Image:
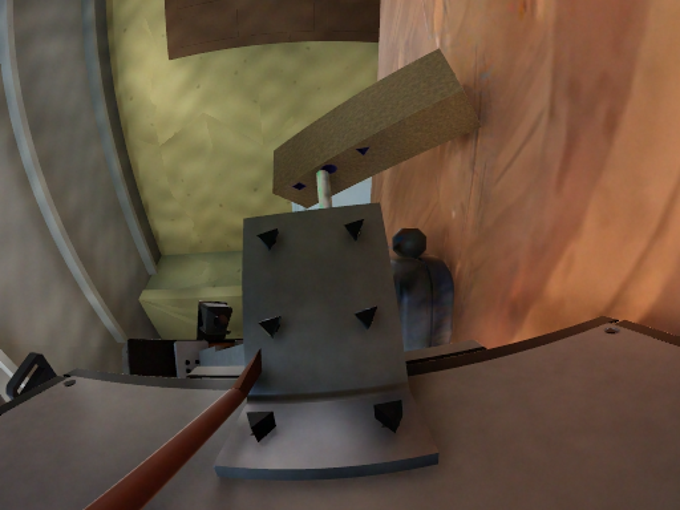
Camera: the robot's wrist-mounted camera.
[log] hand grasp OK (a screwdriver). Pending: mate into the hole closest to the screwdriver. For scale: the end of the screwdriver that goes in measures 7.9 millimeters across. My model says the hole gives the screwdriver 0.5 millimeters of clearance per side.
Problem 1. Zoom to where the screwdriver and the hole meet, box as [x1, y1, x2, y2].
[260, 110, 400, 250]
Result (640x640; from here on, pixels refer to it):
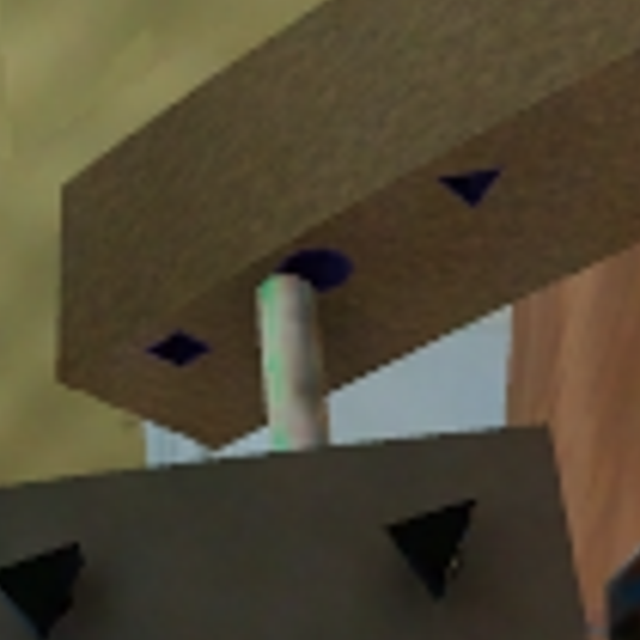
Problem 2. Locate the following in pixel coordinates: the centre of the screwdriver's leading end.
(285, 291)
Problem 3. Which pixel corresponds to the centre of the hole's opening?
(314, 271)
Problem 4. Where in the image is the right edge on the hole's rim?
(347, 268)
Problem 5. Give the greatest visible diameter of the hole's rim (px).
66 px
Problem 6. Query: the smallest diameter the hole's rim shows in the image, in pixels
38 px
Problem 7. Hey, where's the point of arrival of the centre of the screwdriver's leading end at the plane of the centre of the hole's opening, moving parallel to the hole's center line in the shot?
(284, 280)
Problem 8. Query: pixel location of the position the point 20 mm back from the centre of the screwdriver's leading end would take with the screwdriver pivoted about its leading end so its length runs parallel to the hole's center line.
(295, 418)
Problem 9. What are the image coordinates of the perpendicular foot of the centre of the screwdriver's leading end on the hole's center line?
(315, 282)
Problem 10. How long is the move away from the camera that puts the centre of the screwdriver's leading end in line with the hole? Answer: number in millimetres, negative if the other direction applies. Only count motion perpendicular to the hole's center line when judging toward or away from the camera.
-1.6
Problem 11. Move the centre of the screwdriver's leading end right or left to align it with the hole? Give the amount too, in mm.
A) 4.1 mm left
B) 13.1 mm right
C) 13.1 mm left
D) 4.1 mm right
D
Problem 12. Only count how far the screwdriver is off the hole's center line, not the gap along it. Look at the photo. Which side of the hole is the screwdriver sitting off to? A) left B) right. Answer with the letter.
A
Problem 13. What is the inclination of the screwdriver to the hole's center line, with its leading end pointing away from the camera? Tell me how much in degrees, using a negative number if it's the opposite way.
2
